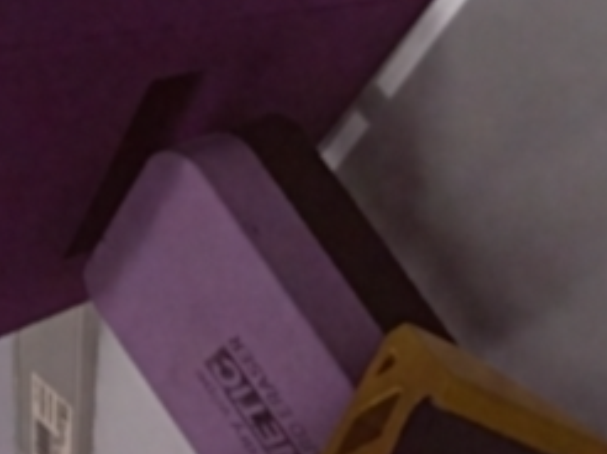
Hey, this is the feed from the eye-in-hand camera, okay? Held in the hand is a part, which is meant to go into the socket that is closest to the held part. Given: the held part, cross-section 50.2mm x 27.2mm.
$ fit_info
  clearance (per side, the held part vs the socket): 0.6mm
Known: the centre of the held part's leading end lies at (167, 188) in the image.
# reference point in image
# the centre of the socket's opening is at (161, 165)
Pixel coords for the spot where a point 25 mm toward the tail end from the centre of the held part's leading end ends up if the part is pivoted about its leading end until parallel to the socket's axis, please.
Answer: (242, 292)
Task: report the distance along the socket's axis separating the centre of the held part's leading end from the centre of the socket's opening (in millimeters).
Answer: 3.3
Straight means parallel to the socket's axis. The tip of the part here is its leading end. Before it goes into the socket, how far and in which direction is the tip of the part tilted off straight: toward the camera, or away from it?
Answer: 3° toward the camera
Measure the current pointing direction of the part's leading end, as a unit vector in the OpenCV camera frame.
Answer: [-0.58, -0.81, 0.06]
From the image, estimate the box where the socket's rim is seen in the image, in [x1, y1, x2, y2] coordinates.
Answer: [61, 56, 275, 260]
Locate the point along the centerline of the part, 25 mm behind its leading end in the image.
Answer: (241, 294)
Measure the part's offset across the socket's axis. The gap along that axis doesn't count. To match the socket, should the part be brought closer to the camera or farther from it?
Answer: Closer
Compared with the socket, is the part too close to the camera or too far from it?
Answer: Too far
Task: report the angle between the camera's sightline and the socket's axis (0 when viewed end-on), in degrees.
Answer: 67
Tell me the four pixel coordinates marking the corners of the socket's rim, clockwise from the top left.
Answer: (152, 78), (275, 56), (167, 222), (61, 260)
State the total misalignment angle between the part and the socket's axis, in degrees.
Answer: 3
